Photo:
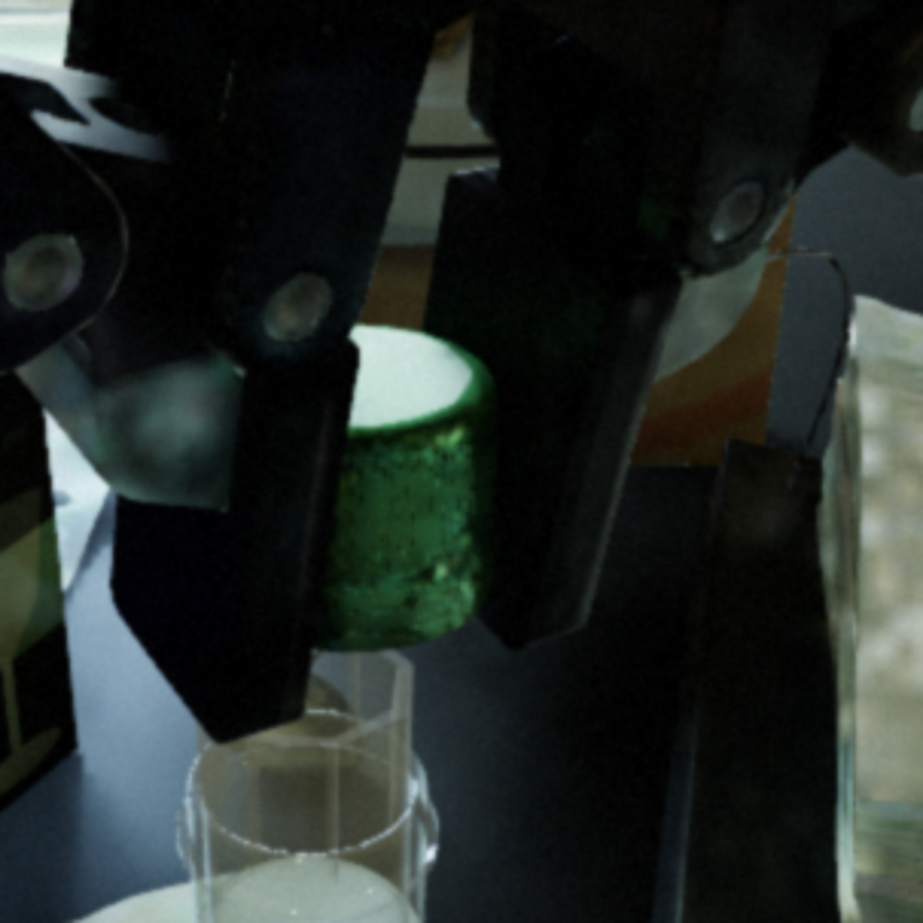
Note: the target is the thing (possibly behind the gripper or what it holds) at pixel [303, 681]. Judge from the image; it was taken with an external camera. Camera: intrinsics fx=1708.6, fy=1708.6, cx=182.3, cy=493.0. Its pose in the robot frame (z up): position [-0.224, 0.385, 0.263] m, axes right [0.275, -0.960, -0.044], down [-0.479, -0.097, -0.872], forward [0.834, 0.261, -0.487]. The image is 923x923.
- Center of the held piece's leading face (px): (349, 577)
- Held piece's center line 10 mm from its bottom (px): (349, 478)
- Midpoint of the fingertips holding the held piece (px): (347, 622)
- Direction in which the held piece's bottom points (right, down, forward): [0.05, 0.89, 0.46]

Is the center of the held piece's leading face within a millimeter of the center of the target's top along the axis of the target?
No
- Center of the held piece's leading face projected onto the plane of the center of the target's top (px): (348, 686)

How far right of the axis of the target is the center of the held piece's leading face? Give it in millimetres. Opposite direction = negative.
4.2

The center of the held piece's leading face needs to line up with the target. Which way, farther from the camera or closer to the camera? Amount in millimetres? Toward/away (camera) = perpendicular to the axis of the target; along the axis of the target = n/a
Farther, 0.9 mm

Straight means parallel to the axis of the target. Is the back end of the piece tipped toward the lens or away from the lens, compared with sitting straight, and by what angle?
Away from the lens, 2°

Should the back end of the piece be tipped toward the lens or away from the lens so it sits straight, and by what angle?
Toward the lens, 2°

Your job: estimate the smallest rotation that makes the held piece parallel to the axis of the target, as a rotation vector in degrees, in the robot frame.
[1, -1, 0]

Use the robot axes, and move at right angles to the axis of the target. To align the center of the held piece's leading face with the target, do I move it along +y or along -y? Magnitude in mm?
+y, 4.3 mm

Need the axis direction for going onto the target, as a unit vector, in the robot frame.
[0.00, 0.00, -1.00]

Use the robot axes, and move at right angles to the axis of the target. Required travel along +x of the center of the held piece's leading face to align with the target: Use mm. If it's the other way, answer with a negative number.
0.0

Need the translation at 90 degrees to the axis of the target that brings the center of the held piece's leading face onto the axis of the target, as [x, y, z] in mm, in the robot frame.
[0.0, 4.3, 0.0]

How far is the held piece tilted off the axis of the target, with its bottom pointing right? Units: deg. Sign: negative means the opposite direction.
0
